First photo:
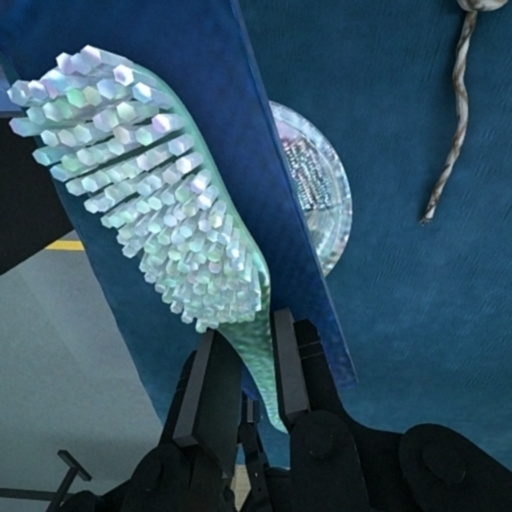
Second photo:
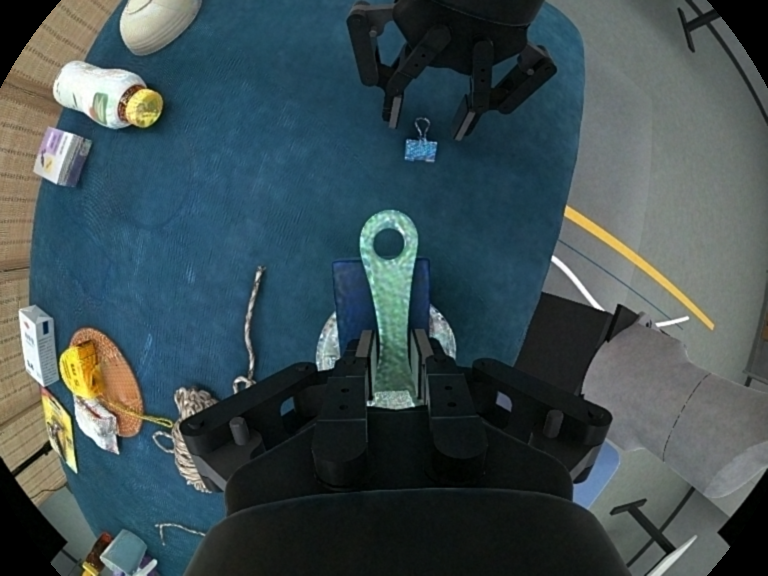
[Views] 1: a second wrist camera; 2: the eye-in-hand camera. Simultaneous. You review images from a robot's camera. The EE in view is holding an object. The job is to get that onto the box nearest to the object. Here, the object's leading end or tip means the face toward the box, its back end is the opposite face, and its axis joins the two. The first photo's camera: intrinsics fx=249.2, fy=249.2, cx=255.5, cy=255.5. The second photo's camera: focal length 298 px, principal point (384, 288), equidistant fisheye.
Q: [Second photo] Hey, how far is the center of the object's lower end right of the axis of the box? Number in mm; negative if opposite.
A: +6.9
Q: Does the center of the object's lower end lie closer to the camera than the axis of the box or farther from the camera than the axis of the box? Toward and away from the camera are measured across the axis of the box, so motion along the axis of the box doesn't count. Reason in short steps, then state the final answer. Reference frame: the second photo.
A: The second photo: leading end at (393, 361), box at (386, 391)
The first photo: leading end at (247, 322), box at (233, 266)
Let g be the gap along the axis, d the offset away from the second photo's camera, and s the offset to the right in the second photo
s ≈ 6.9 mm
In the second photo it looks -16.2 mm out along the axis: 0.48 g + 0.87 d - 0.04 s = -16.2
In the first photo it looks 18.4 mm out along the axis: 0.57 g - 0.59 d + 0.57 s = 18.4
Solving: g = 4.1 mm, d = -20.6 mm
Answer: Closer
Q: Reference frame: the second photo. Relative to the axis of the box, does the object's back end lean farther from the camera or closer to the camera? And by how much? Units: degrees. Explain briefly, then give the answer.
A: If it were straight, the object would be seen about 23° from end-on
It's seen about 22° from end-on
Its back end leans 23 - 22 = 1° closer to the camera, so its leading end points farther from the camera
Answer: Closer, 1°
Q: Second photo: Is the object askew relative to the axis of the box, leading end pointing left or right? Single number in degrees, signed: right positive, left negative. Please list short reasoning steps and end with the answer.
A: Leading end at (393, 361)
10 mm back along its center line: (394, 367)
If it were straight, that would be at (394, 368)
The difference has a component of 0.4 px left
At about 1.92 px/mm, that's 0.4 / 1.92 = 0.2 mm
Its back end leans asin(0.2 / 10) = 1° that way, so its leading end points right
Answer: +1
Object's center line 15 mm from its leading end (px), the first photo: (244, 359)
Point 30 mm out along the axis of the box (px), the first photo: (215, 339)
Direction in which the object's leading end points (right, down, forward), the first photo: [0.03, -0.53, 0.85]
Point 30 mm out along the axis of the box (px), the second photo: (391, 419)
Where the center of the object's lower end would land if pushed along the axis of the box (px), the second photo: (392, 358)
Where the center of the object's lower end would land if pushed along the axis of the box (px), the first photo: (248, 313)
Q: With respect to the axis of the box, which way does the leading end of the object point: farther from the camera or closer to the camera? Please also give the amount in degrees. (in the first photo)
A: 0°
